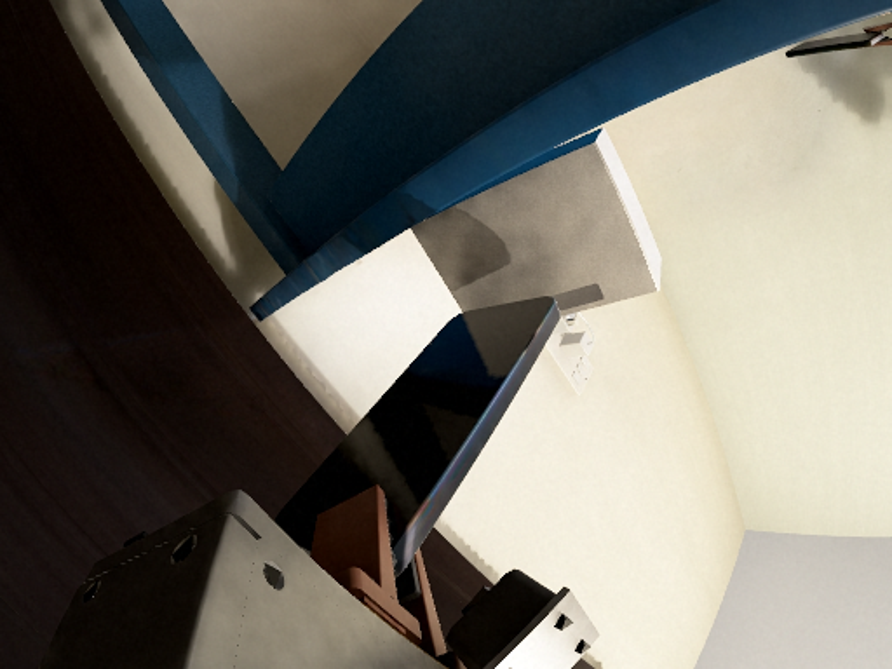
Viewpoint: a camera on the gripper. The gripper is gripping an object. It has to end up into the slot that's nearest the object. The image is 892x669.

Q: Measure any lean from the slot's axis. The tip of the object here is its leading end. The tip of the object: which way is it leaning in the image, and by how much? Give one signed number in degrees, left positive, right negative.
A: -5°
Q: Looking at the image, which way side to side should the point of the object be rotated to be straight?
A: Left
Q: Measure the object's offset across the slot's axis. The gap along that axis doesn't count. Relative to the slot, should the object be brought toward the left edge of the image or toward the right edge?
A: It should be brought toward the right edge.
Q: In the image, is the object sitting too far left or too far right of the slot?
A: Left
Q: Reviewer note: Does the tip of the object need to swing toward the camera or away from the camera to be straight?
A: The tip needs to swing 3° away from the camera.
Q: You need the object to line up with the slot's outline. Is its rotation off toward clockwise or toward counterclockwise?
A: It's off toward clockwise.
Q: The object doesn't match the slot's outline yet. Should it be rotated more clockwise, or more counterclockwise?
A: It should be rotated more counterclockwise.
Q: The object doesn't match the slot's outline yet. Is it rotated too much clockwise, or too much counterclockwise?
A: It's rotated too much clockwise.
